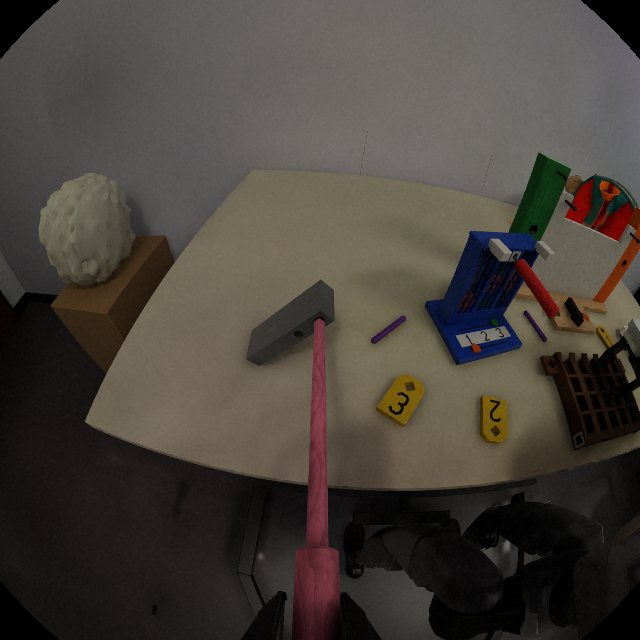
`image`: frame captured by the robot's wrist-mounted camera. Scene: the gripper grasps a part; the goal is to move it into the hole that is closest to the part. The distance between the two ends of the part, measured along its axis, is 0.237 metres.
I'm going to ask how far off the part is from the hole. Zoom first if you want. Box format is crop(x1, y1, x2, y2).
crop(270, 270, 370, 370)
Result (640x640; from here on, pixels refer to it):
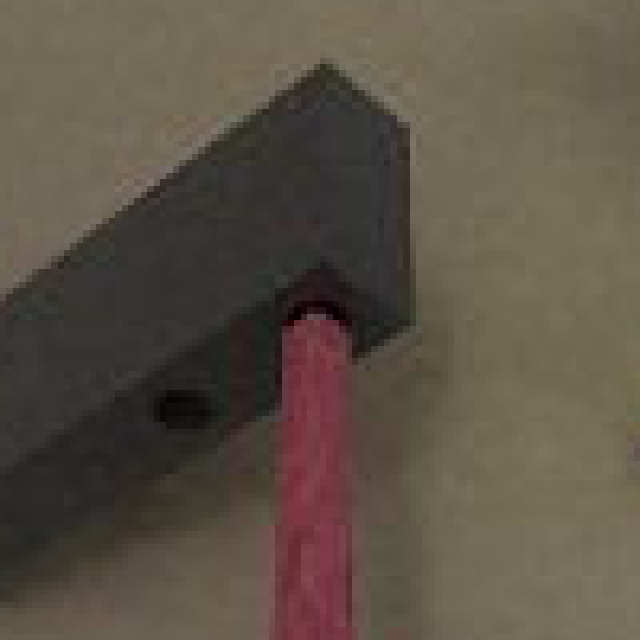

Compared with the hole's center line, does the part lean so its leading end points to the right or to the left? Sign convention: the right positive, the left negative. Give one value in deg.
-0.3

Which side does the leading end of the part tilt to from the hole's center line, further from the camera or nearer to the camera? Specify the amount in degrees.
further, 19.8°

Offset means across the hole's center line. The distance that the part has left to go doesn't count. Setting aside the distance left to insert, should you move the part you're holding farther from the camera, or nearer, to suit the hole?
Farther

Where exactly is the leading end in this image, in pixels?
(316, 320)

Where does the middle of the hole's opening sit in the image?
(319, 324)

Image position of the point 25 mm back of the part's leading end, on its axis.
(315, 411)

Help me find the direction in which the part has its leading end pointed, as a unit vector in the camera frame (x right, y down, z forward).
[0.00, -0.48, 0.88]

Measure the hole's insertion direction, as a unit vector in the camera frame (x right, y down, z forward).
[0.01, -0.75, 0.66]

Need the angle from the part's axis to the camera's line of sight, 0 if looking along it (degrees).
28.7°

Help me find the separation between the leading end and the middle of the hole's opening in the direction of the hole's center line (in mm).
1.1 mm

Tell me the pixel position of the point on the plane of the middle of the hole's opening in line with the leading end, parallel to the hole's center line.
(316, 314)

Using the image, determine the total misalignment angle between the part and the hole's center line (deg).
19.8°
